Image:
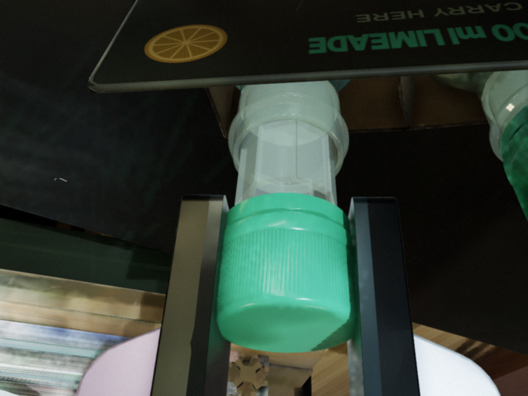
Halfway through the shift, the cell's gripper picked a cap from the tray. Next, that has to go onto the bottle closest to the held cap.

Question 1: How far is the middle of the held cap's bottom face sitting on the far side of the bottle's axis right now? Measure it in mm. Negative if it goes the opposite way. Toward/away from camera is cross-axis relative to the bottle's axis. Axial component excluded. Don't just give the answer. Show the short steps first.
Leading end at (285, 230), bottle at (286, 211)
Gap along the axis ≈ 4.0 mm
Pushed straight on, it lands at (286, 213)
Its miss has a component of 2.4 px away from the camera
Scale that way ≈ 3.3 px/mm
Offset = 2.4 / 3.3 = 0.7 mm
Final answer: 0.7
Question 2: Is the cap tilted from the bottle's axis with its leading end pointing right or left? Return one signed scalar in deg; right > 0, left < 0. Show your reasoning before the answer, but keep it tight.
Leading end at (285, 230)
10 mm back along its center line: (285, 278)
If it were straight, that would be at (284, 275)
The difference has a component of 0.8 px right
At about 5.67 px/mm, that's 0.8 / 5.67 = 0.1 mm
Its back end leans asin(0.1 / 10) = 1° that way, so its leading end points left
Final answer: -1
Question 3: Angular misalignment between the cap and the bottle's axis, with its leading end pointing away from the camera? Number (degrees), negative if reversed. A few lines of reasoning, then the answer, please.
If it were straight, the cap would be seen about 52° from end-on
It's seen about 58° from end-on
Its back end leans 58 - 52 = 6° away from the camera, so its leading end points towards the camera
Final answer: -6
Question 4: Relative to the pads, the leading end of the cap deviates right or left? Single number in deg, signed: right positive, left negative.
-1
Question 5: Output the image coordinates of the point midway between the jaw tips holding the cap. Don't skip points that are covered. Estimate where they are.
(287, 221)
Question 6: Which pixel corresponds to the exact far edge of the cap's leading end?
(284, 260)
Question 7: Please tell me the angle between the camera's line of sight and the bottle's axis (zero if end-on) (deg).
50
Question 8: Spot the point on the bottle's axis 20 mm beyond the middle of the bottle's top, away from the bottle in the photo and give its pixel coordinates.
(284, 303)
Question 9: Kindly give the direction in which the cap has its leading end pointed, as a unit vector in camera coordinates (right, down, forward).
[0.03, -0.81, 0.58]
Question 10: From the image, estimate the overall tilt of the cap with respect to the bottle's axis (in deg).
6
